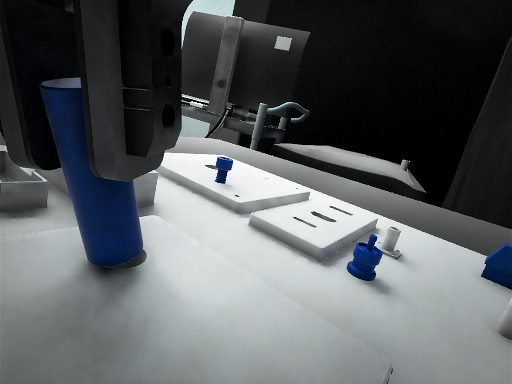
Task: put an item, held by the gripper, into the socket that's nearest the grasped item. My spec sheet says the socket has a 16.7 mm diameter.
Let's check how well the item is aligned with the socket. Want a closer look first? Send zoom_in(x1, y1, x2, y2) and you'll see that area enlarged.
zoom_in(20, 150, 200, 330)
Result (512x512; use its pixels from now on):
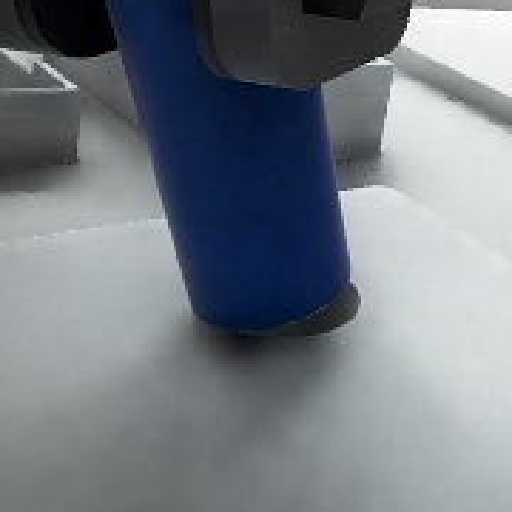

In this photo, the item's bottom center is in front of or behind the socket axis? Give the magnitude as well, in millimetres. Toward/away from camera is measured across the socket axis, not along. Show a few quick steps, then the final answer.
Bottom at (273, 283), socket at (282, 296)
Gap along the axis ≈ 3.4 mm
Pushed straight in, it lands at (269, 311)
Its miss has a component of 15.8 px toward the viewer
Scale that way ≈ 4.61 px/mm
Offset = 15.8 / 4.61 = 3.4 mm
Final answer: 3.4 mm in front

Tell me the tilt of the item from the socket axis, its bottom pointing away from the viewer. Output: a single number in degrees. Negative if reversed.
9

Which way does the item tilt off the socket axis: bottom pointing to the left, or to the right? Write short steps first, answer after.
Bottom at (273, 283)
20 mm back along its center line: (238, 121)
If it were straight, that would be at (298, 110)
The difference has a component of 57.0 px to the left
At about 10.96 px/mm, that's 57.0 / 10.96 = 5.2 mm
Its back end leans asin(5.2 / 20) = 15° that way, so its bottom points to the right
Final answer: right
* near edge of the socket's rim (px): (277, 336)
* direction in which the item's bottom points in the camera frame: [-0.04, 0.88, 0.47]
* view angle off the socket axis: 61 degrees
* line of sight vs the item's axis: 54 degrees
